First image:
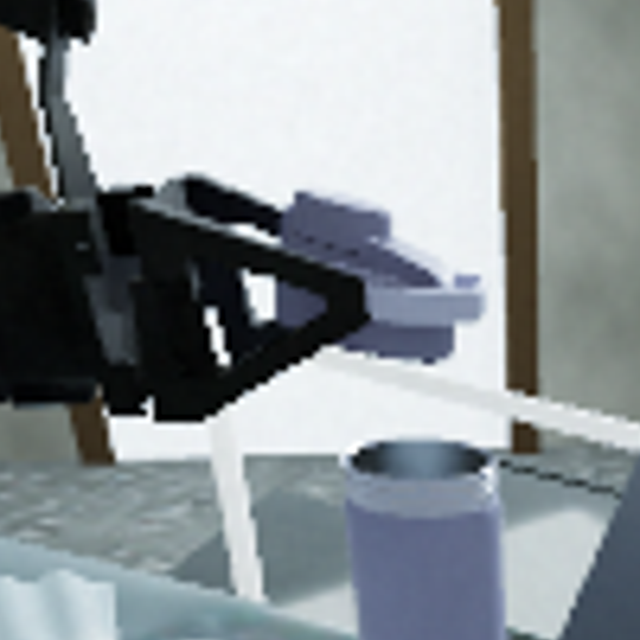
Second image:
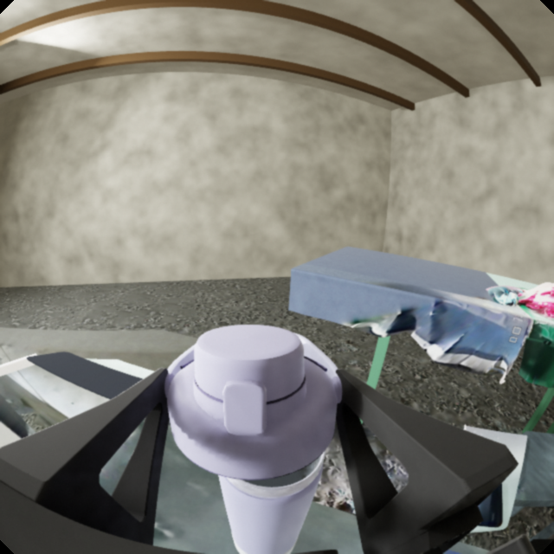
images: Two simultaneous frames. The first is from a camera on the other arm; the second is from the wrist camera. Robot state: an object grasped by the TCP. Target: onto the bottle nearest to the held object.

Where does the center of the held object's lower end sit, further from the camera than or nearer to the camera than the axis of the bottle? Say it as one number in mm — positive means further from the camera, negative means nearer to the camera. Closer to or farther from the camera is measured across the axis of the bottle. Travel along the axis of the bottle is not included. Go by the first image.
+12.4
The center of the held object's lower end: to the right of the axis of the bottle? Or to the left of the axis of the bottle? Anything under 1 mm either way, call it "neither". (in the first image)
Left
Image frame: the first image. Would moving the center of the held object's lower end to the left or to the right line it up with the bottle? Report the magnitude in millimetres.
Right, 17.6 mm
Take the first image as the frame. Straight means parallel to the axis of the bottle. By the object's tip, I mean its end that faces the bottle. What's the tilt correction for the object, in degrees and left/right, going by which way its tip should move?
10.3° right
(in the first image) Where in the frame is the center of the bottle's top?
[419, 457]
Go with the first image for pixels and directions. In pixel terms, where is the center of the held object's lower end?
[365, 337]
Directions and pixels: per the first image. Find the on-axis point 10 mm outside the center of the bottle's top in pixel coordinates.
[417, 431]
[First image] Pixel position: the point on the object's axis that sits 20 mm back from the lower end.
[369, 279]
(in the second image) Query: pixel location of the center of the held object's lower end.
[252, 422]
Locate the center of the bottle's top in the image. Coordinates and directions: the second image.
[271, 443]
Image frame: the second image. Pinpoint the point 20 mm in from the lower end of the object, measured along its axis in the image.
[251, 384]
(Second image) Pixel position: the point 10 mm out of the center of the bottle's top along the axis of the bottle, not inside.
[271, 433]
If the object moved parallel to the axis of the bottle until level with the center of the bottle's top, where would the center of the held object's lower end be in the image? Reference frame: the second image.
[253, 469]
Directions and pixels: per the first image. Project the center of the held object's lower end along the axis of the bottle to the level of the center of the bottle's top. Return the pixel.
[376, 448]
